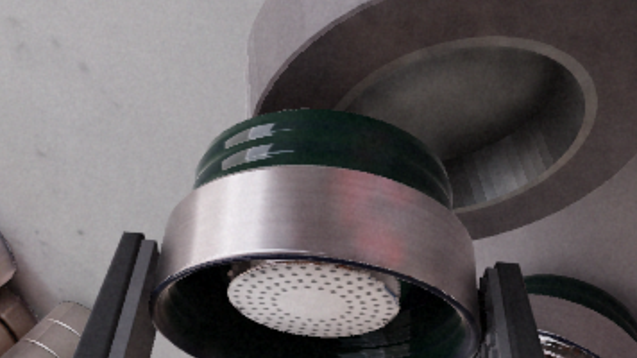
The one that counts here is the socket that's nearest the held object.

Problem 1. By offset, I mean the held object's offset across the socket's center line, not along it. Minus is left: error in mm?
-33.7 mm

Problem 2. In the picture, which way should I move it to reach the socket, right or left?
right

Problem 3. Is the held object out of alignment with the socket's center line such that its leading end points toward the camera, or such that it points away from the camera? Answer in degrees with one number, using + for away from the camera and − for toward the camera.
-0.6

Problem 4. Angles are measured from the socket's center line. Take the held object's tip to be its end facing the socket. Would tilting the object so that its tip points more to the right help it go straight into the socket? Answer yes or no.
no
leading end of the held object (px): [320, 187]
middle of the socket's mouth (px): [454, 139]
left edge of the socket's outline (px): [331, 164]
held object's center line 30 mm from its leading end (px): [312, 303]
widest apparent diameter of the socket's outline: 261 px
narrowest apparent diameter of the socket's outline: 155 px
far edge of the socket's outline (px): [461, 207]
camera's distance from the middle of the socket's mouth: 18.0 cm
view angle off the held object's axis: 56.4°
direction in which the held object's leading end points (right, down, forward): [0.12, -0.79, 0.61]
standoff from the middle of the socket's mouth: 9.7 mm
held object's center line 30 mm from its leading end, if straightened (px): [336, 300]
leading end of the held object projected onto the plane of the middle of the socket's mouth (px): [316, 155]
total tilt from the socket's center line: 10.1°
